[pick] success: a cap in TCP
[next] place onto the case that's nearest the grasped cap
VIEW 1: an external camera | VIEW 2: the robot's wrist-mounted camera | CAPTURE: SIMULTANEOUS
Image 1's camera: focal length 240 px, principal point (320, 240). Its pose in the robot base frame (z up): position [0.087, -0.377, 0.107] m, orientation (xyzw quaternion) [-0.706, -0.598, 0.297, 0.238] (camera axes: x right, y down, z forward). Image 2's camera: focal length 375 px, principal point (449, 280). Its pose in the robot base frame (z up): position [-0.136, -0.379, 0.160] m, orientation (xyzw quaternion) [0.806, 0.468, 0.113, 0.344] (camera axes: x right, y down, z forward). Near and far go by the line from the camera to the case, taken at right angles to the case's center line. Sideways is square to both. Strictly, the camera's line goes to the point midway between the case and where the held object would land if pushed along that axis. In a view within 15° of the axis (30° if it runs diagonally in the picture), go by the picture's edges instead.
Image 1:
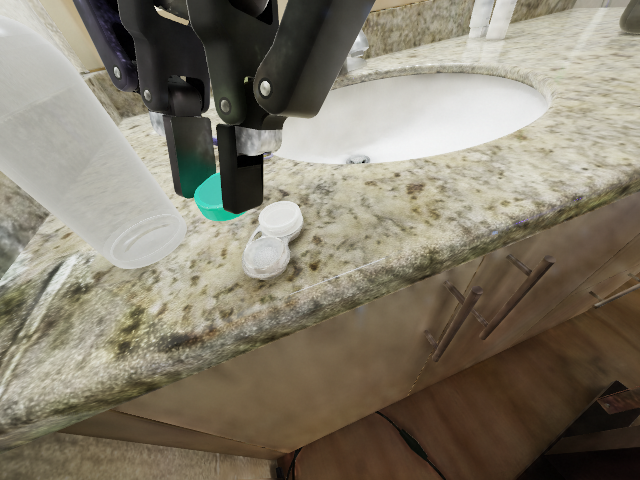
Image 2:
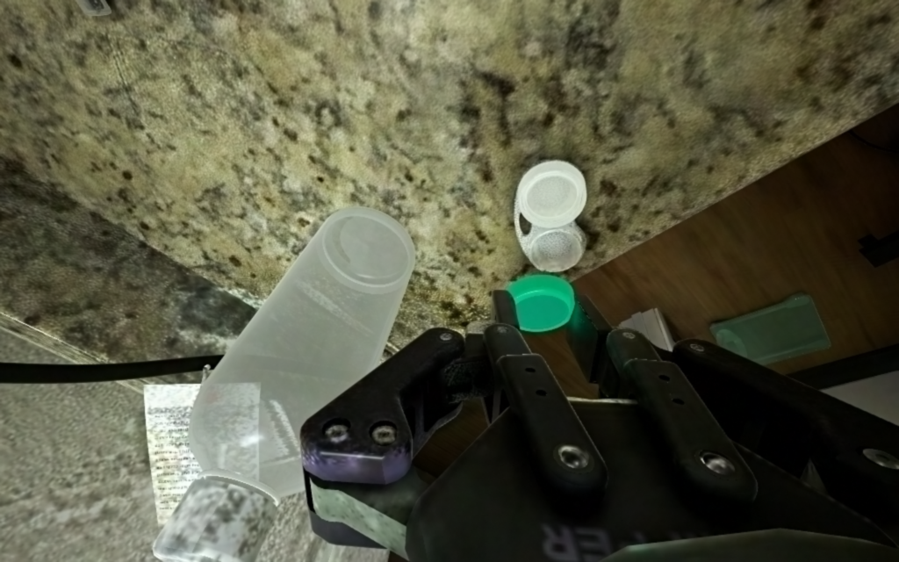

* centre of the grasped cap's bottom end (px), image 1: (229, 199)
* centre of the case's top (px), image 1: (263, 251)
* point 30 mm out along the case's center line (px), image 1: (246, 215)
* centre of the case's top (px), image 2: (555, 252)
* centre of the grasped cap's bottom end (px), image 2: (537, 297)
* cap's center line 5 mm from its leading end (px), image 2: (538, 306)
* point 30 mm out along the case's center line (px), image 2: (559, 291)
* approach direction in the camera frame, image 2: [0.14, -0.66, 0.74]
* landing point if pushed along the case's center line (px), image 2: (535, 248)
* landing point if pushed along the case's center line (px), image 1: (252, 245)
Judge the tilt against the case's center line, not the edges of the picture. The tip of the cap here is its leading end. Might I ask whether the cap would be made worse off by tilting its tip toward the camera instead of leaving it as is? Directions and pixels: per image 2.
Yes
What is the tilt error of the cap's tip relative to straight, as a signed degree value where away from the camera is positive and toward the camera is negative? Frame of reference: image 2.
-8°
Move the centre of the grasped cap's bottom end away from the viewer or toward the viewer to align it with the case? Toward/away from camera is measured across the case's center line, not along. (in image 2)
away
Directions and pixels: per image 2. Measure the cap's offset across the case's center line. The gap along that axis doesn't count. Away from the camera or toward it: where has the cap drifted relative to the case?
Toward it
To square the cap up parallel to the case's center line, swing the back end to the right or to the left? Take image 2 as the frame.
left
